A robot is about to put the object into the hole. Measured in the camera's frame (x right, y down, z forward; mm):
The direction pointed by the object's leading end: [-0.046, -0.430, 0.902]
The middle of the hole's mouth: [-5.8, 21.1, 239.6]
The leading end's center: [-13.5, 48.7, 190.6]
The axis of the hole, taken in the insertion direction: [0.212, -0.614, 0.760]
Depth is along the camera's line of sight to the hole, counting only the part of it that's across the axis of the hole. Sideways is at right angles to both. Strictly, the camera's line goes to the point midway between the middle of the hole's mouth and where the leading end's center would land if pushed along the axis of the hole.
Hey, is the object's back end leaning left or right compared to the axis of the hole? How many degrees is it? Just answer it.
Right, 11°
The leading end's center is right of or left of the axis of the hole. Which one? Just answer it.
Right
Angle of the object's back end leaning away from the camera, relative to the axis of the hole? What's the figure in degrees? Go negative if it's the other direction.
-17
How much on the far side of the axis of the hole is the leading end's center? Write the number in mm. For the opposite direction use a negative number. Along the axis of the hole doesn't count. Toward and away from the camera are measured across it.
-10.1
